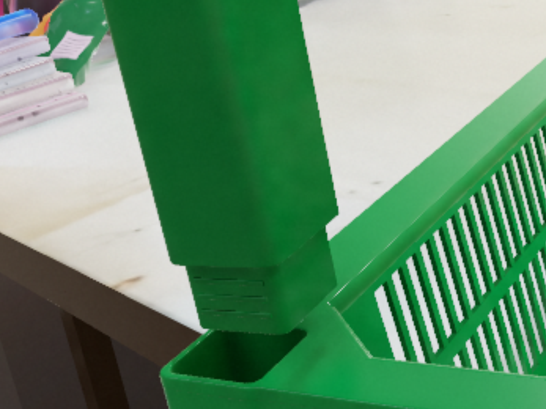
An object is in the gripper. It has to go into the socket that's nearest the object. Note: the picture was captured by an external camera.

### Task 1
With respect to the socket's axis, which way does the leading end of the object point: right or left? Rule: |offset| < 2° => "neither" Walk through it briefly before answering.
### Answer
Leading end at (267, 307)
30 mm back along its center line: (223, 114)
If it were straight, that would be at (226, 113)
The difference has a component of 3.3 px left
At about 7.25 px/mm, that's 3.3 / 7.25 = 0.5 mm
Its rear end leans asin(0.5 / 30) = 1° that way, so its leading end points right
Final answer: neither
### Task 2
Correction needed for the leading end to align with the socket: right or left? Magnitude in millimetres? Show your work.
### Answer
Leading end at (267, 307), socket at (239, 351)
Gap along the axis ≈ 6.1 mm
Pushed straight in, it lands at (275, 344)
Its miss has a component of 37.3 px right
Scale that way ≈ 6.66 px/mm
Offset = 37.3 / 6.66 = 5.6 mm
Final answer: left, 5.6 mm
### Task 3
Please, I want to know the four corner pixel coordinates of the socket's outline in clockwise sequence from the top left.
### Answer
(165, 372), (225, 322), (311, 331), (255, 385)
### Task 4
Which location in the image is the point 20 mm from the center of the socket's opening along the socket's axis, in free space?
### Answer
(211, 229)
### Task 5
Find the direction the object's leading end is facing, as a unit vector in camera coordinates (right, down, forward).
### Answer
[0.21, 0.91, 0.35]
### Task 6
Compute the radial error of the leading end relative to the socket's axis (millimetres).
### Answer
5.6 mm
